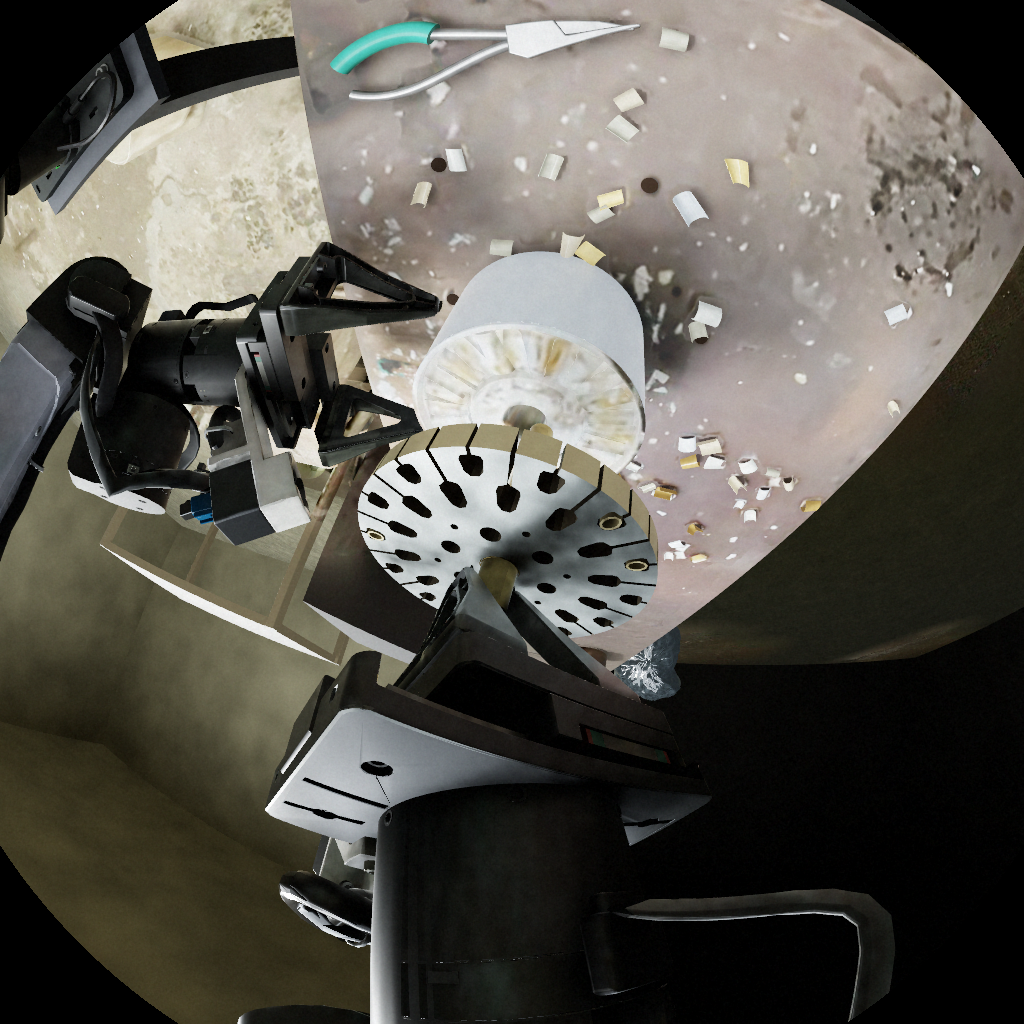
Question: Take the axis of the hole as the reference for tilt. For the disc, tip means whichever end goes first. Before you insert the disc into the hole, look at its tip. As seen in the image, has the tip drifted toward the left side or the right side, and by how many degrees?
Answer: The right side, 3 degrees
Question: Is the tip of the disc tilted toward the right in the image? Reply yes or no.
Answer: yes
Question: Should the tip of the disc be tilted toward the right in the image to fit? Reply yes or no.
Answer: no
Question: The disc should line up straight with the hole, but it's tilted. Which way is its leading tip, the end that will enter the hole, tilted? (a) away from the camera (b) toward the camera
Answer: a
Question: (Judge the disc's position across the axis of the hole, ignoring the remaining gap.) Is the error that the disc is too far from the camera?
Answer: No
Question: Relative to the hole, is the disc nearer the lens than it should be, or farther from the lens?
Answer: Nearer
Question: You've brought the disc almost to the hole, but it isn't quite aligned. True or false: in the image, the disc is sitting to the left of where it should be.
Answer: False
